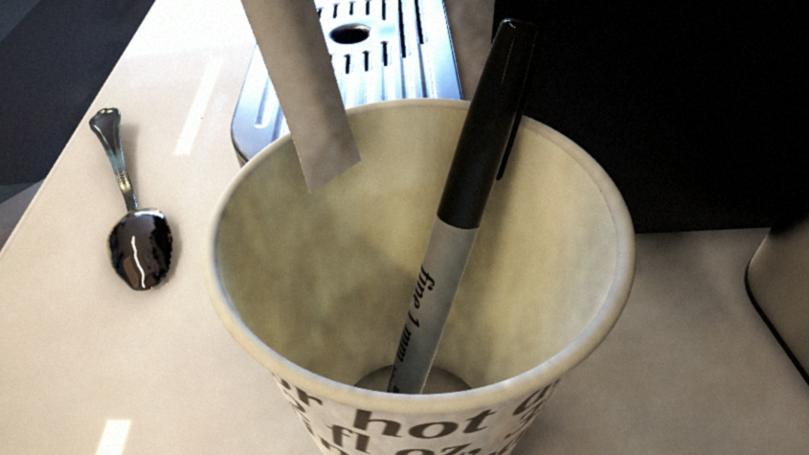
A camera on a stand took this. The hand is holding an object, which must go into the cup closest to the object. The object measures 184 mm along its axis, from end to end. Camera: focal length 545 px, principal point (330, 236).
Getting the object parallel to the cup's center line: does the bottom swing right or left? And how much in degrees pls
left, 7°
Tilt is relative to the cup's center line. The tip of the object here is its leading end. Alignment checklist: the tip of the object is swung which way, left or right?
right
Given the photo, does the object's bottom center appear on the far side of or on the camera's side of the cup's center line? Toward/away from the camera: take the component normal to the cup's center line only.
far side
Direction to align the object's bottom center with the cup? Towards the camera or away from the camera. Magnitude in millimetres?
towards, 13 mm
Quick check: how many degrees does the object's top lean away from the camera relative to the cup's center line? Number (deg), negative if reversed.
0
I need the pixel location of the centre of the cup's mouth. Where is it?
(407, 212)
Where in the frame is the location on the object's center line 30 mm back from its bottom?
(298, 59)
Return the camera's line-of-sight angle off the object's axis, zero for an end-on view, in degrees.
52°
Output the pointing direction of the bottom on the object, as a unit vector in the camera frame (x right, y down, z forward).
[0.25, 0.67, 0.69]
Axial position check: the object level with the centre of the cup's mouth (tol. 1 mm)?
yes
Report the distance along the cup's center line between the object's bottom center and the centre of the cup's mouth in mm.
1 mm
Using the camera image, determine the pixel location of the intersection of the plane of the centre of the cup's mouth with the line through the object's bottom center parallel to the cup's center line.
(336, 179)
